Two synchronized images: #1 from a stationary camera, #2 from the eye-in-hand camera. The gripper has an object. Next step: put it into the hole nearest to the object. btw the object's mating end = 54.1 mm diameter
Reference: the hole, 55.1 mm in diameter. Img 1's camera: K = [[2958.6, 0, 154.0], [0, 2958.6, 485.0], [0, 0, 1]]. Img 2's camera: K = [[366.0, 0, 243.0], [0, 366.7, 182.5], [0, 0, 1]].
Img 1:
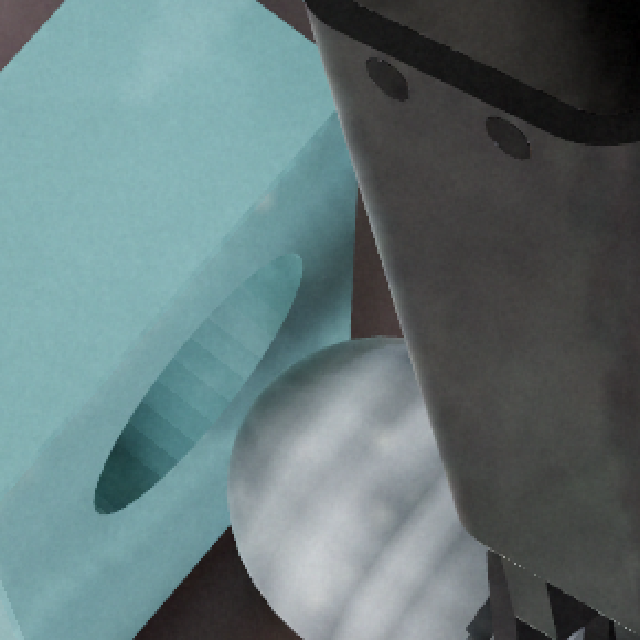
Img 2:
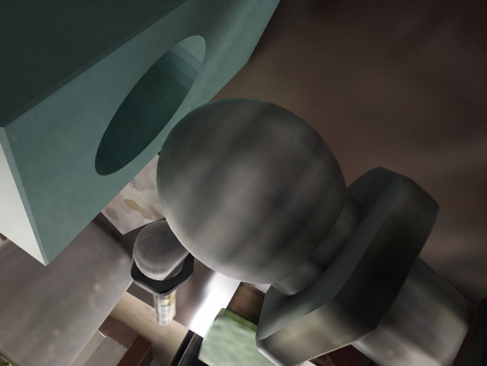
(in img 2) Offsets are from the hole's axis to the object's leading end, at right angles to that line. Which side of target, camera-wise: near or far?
Near.

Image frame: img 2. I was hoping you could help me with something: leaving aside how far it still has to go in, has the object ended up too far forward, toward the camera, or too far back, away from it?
forward

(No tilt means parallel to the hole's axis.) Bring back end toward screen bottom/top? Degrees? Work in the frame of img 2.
Toward screen top, 2°
